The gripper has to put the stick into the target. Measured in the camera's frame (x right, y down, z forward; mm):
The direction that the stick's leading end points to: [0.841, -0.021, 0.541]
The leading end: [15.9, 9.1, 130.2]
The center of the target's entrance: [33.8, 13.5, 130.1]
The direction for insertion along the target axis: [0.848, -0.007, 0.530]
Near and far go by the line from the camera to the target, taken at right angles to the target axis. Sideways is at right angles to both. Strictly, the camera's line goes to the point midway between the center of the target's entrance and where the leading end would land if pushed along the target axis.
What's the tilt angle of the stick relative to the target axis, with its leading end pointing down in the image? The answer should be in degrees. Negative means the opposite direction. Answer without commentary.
-1

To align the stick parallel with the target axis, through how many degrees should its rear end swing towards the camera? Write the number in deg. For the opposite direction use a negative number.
-1

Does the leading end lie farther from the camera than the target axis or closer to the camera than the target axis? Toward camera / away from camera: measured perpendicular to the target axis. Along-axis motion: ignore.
farther

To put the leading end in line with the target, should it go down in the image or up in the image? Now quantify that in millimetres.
down, 5.6 mm
